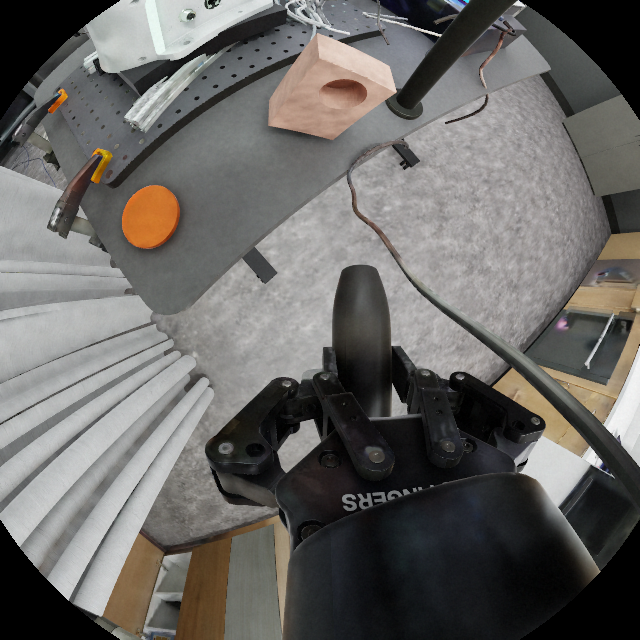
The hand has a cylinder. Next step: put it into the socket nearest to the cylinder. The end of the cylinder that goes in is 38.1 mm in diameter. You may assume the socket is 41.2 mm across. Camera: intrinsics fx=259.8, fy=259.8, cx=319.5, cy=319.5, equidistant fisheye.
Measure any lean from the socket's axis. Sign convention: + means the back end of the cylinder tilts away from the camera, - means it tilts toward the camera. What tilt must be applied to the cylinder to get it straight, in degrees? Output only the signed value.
+16.5
